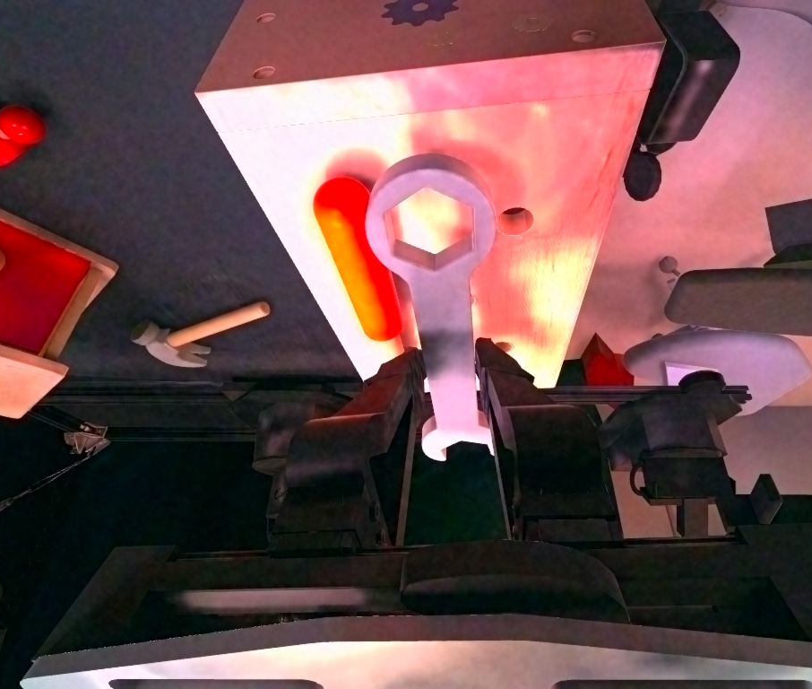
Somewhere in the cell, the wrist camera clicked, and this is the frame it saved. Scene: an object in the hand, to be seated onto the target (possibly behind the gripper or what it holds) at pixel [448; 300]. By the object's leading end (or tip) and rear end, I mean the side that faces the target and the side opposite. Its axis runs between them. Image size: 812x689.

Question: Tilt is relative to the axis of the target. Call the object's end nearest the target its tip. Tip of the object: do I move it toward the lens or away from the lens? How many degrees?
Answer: Toward the lens, 10.4°
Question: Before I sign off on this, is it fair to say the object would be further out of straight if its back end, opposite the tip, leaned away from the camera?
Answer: No
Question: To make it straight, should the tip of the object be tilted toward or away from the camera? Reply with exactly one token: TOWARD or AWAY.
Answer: TOWARD
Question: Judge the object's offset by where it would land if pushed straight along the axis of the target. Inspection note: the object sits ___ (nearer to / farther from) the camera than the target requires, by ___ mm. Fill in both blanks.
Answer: Nearer to, 11.4 mm
